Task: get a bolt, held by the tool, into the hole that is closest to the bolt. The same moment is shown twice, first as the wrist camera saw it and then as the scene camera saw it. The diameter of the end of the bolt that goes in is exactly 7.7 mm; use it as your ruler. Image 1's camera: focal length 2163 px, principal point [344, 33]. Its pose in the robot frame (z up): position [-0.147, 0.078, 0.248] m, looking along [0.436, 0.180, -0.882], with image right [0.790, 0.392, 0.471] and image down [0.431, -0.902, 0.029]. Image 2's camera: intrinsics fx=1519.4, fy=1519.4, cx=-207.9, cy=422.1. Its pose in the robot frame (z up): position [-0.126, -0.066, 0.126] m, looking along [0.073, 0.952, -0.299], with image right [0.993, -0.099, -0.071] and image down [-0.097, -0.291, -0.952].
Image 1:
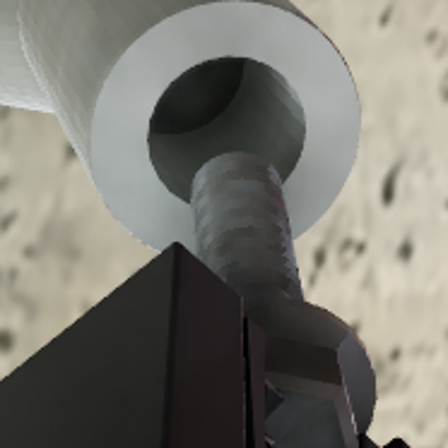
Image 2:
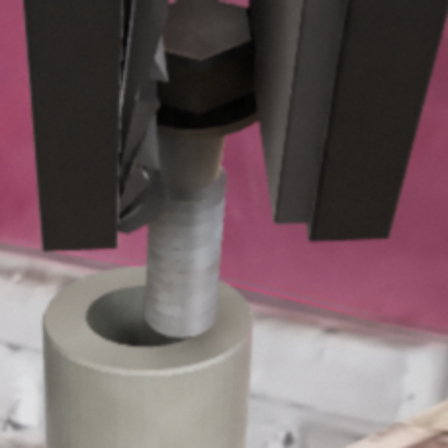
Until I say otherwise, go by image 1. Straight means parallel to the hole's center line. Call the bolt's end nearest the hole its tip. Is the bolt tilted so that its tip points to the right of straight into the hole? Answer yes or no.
yes
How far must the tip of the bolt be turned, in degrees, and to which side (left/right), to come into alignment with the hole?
9 degrees, left
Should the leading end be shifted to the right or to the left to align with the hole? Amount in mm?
Left, 0.3 mm
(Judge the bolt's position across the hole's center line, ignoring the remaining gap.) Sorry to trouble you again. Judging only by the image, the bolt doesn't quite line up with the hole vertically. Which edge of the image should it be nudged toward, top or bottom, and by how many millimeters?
Top, 4.6 mm
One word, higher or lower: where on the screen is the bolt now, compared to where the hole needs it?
lower
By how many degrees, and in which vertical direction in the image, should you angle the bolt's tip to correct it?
9° down
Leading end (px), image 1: [236, 193]
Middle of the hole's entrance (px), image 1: [227, 134]
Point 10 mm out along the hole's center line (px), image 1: [255, 170]
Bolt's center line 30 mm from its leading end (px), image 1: [266, 390]
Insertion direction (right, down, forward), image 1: [-0.28, -0.25, 0.93]
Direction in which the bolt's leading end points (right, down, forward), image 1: [-0.12, -0.40, 0.91]
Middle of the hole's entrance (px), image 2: [146, 315]
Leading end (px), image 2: [180, 313]
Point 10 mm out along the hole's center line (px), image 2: [147, 237]
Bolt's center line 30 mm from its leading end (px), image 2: [193, 90]
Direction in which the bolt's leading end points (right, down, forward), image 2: [0.14, 0.67, 0.73]
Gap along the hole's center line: 1.9 mm
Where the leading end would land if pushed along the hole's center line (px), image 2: [179, 327]
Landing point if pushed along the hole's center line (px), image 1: [231, 185]
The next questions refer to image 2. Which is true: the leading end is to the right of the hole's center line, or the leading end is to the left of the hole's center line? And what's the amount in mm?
Right, 3.7 mm
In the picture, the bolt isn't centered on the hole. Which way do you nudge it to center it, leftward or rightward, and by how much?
Leftward, 3.7 mm
